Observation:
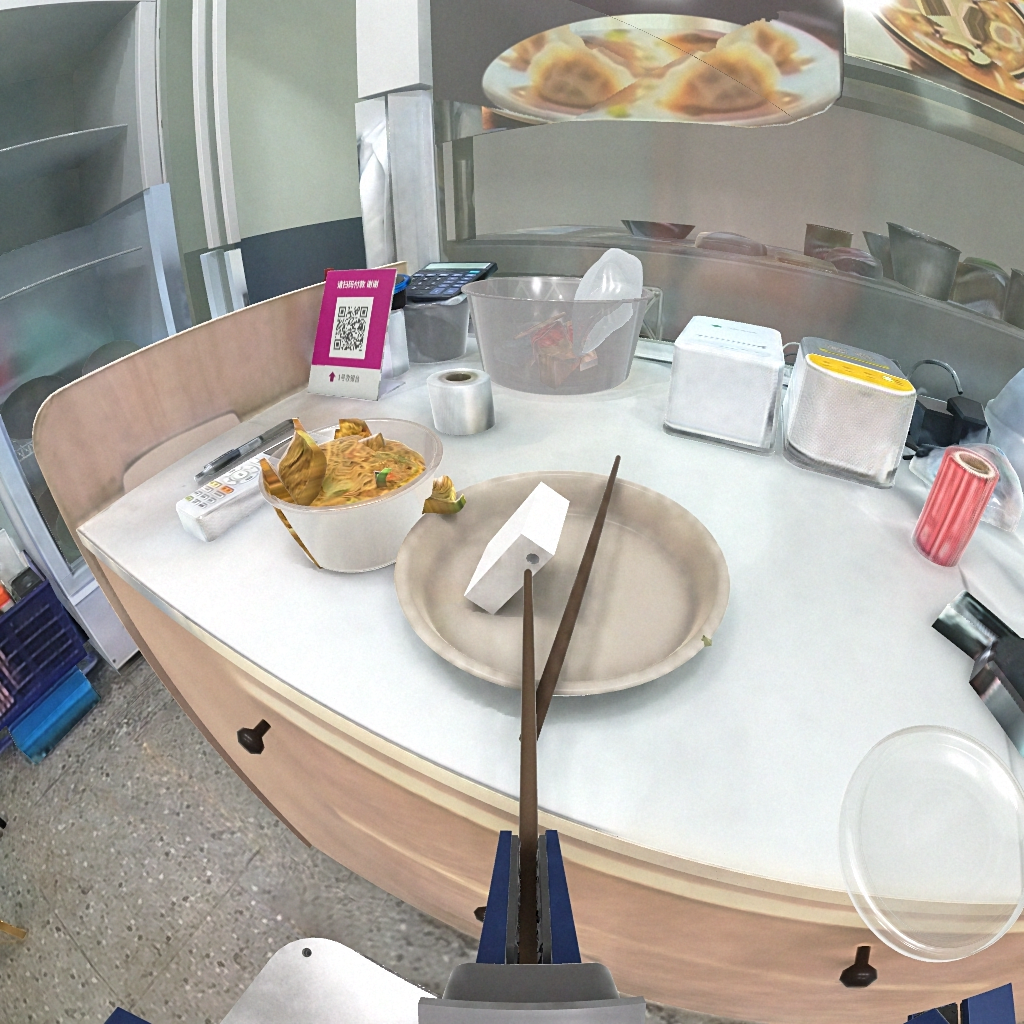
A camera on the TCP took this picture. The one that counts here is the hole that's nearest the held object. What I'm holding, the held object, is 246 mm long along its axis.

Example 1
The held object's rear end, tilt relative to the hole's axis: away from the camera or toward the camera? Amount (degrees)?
Away, 4 degrees

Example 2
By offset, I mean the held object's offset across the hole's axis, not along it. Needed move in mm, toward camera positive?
-3.1 mm

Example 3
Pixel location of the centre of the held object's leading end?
[527, 570]

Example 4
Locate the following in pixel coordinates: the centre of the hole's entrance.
[532, 558]

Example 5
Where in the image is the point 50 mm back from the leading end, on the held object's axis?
[528, 658]

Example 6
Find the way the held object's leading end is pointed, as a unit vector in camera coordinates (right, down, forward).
[0.02, -0.67, 0.74]

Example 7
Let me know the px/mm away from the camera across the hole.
1.5

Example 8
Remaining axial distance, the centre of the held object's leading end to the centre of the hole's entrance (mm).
12.6 mm

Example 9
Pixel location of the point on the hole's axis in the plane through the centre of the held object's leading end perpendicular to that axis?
[527, 574]

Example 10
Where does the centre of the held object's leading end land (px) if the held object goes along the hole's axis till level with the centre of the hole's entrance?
[533, 554]
